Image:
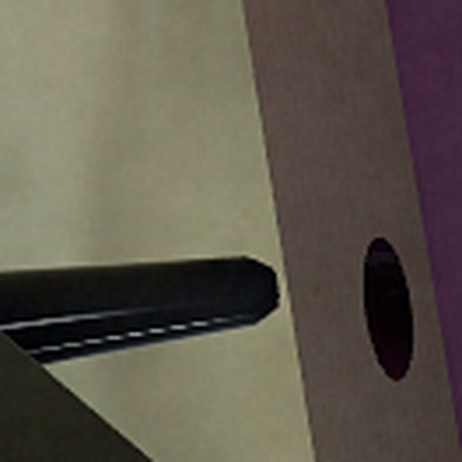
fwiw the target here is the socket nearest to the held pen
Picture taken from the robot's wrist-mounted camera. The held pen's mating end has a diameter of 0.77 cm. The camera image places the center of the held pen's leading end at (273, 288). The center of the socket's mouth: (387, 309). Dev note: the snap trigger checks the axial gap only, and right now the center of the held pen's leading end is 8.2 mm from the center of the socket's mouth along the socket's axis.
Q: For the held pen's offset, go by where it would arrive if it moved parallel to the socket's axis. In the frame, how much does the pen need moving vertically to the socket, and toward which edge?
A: 2.9 mm, toward the bottom edge
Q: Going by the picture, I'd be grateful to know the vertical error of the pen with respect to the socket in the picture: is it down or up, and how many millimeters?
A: Up, 2.9 mm
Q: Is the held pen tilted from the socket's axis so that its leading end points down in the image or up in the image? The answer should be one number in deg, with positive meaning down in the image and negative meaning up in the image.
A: 0.3
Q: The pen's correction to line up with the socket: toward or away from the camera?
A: Toward
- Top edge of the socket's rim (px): (377, 236)
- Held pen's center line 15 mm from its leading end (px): (93, 309)
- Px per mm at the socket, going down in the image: 12.3
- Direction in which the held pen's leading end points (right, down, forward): [0.96, -0.11, 0.27]
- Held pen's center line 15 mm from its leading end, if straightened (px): (93, 311)
